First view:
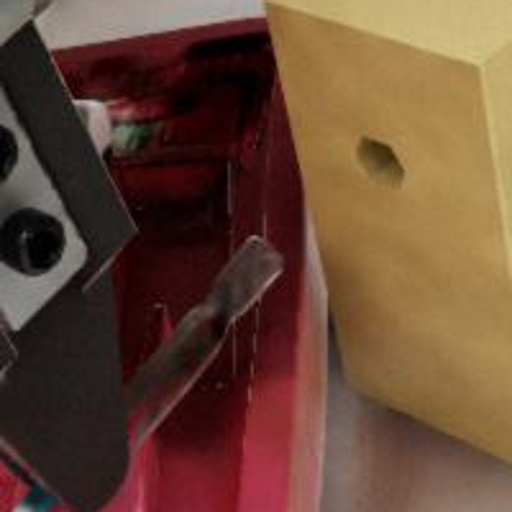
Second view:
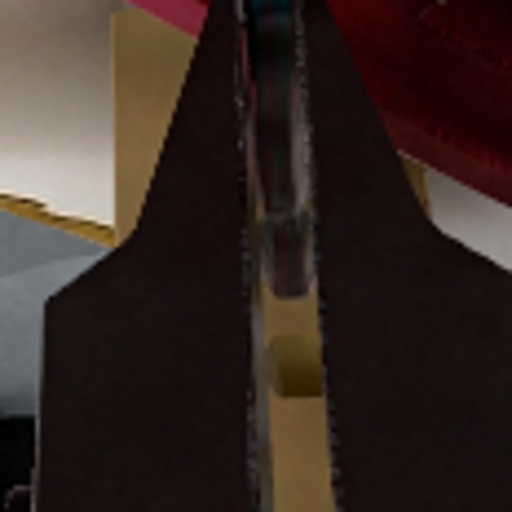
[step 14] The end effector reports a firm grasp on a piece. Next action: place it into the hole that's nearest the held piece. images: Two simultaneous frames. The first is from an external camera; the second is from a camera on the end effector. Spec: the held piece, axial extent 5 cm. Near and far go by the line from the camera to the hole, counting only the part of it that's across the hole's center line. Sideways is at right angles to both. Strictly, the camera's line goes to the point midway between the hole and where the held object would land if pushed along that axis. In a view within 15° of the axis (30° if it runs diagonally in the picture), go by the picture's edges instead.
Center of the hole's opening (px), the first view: x=380, y=163
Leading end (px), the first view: x=269, y=250
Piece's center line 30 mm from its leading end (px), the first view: x=82, y=466
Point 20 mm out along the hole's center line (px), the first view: x=257, y=264
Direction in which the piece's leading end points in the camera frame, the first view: [0.63, -0.69, 0.36]
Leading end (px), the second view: x=290, y=281
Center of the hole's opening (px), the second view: x=298, y=365
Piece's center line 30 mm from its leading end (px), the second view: x=274, y=17
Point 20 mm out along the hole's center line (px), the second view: x=288, y=265
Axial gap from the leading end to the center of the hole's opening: 18 mm
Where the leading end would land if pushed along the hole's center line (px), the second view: x=299, y=370
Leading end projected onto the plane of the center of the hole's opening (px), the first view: x=379, y=159
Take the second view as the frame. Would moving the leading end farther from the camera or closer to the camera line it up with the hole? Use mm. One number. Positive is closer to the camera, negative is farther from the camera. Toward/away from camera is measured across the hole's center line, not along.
0
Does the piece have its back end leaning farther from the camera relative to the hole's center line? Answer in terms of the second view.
Yes
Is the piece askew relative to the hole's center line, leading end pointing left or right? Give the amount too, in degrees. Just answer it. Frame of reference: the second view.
Left, 1.4°
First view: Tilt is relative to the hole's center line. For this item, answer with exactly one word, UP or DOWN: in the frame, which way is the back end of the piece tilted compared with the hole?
DOWN
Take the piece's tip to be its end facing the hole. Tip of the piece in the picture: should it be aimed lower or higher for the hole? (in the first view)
lower
